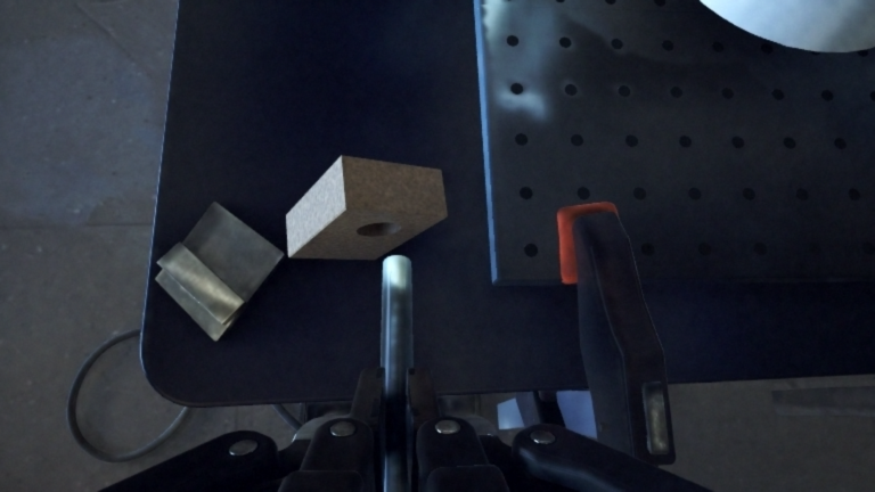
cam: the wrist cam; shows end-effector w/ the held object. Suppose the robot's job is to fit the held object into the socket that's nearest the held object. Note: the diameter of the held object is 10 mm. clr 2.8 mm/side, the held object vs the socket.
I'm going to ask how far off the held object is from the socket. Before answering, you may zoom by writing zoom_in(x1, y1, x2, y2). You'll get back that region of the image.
zoom_in(280, 160, 480, 360)
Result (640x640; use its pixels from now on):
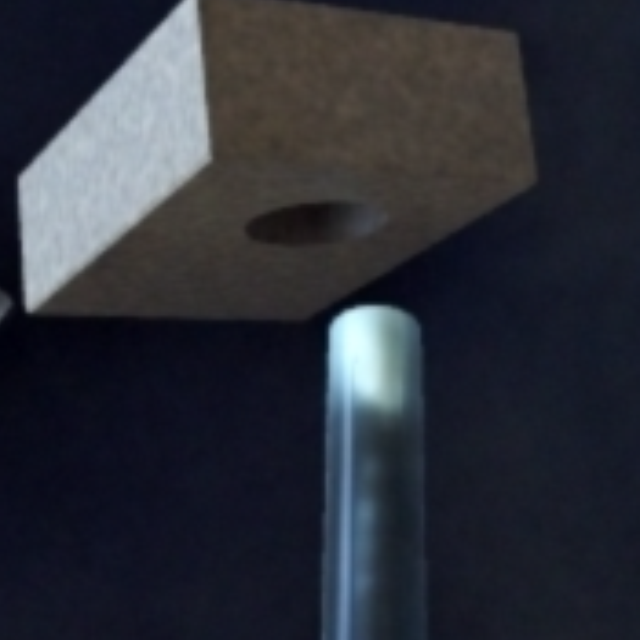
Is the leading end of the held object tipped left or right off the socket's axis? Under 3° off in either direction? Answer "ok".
right
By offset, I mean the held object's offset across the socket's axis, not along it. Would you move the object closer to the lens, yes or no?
Yes
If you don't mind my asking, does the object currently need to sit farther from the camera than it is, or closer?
closer
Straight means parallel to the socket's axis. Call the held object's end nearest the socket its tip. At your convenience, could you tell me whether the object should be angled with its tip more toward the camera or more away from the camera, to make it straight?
Toward
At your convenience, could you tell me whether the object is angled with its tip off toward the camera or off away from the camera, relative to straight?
Away
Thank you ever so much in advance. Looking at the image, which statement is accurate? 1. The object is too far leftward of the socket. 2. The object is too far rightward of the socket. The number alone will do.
2
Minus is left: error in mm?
5.2 mm
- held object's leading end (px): (375, 329)
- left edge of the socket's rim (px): (244, 231)
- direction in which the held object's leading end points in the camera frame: [-0.04, -0.80, 0.59]
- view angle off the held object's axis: 55°
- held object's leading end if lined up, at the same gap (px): (326, 329)
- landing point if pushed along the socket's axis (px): (363, 226)
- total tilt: 22°
